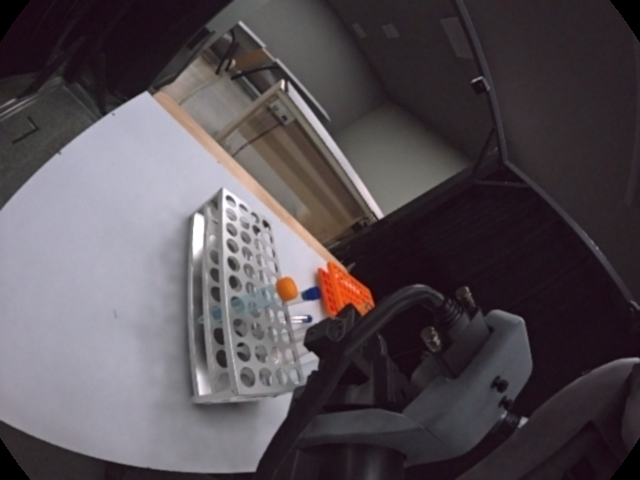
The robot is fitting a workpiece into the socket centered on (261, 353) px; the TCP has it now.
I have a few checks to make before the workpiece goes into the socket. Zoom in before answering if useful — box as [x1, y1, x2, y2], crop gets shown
[230, 310, 330, 410]
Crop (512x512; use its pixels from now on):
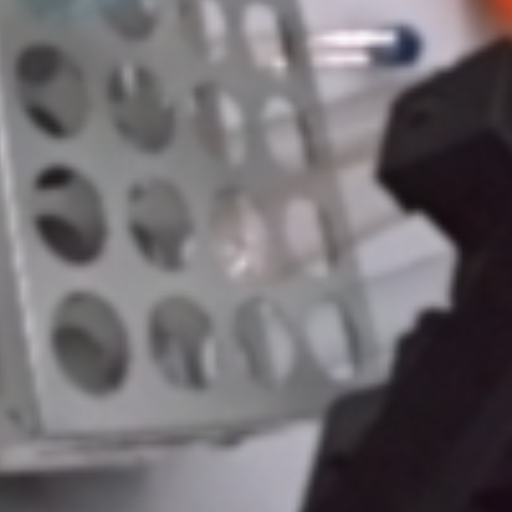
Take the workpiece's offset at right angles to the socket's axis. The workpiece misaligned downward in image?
Yes
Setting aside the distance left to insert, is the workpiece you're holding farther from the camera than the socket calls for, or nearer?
Nearer
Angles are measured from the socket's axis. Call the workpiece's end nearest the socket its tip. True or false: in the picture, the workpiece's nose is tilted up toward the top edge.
False
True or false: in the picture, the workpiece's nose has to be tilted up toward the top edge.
True
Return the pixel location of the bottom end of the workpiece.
(225,257)
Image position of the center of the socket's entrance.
(161,224)
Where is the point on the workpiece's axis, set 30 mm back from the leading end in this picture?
(357,194)
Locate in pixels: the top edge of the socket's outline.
(145,178)
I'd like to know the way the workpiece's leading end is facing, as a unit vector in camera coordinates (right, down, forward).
[-0.80, 0.55, 0.23]
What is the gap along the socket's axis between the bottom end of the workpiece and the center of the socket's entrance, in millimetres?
17.1 mm
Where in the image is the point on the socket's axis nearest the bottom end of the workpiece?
(229,202)
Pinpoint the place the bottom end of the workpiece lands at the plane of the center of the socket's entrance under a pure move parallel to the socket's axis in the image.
(156,278)
